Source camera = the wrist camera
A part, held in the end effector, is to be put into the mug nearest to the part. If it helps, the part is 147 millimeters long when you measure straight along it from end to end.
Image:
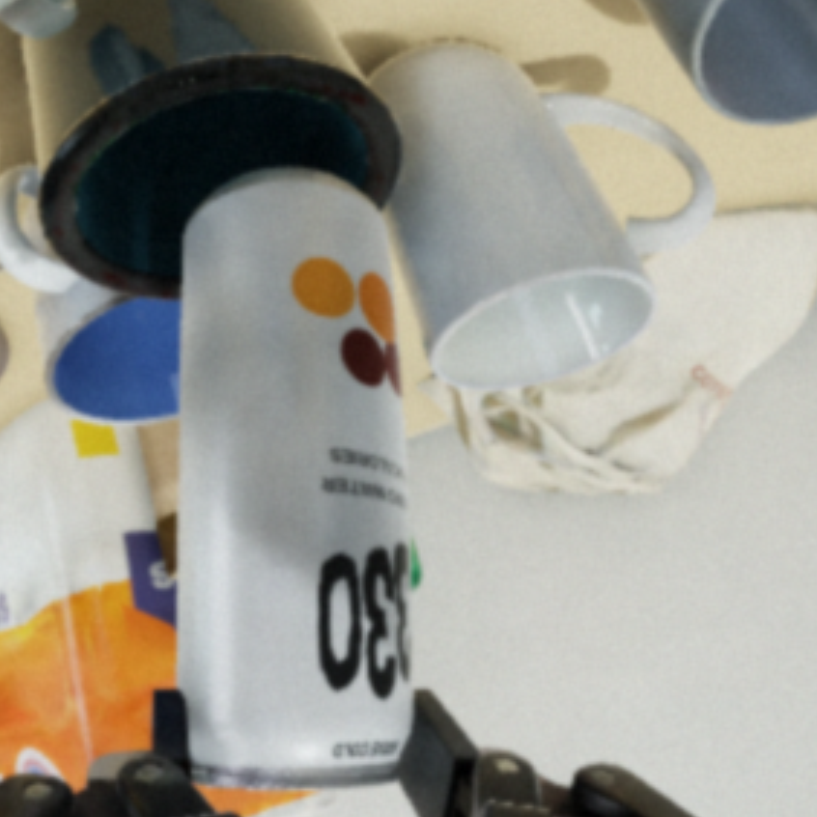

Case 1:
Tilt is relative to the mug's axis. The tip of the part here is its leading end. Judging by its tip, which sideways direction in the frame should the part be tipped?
Left
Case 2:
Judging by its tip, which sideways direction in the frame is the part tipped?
Right
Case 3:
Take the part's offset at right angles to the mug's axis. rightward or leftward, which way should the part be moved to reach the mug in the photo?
leftward
